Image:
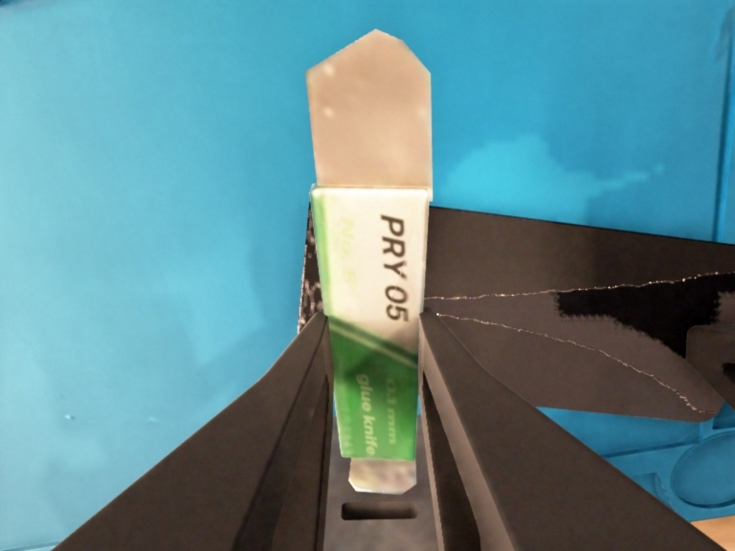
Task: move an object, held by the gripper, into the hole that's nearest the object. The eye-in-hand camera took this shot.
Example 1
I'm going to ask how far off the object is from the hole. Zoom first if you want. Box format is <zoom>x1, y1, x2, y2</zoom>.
<zoom>260, 151, 660, 551</zoom>
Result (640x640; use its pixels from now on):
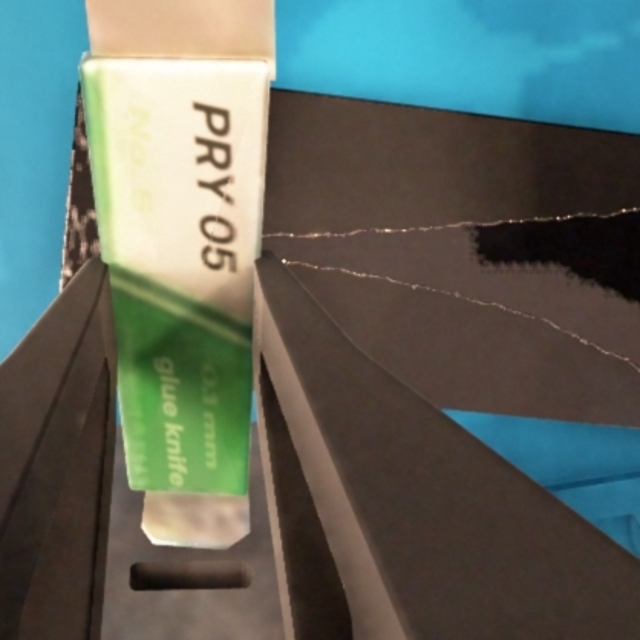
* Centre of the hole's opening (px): (192, 575)
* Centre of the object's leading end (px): (192, 547)
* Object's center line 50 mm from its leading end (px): (190, 356)
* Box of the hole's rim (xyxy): [129, 560, 253, 590]
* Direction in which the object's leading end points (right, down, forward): [0.02, 0.84, 0.55]
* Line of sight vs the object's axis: 33 degrees
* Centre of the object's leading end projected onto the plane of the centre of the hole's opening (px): (192, 563)
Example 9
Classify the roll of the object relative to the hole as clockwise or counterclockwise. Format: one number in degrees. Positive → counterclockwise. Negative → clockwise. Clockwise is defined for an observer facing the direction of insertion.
-3
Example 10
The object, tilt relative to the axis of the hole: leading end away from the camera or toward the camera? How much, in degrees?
Away, 9 degrees
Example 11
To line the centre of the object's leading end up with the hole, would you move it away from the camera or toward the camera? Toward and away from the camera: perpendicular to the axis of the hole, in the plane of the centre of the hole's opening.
Toward
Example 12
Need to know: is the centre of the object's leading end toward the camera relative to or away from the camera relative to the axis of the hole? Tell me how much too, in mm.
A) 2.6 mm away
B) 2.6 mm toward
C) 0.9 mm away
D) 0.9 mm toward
A
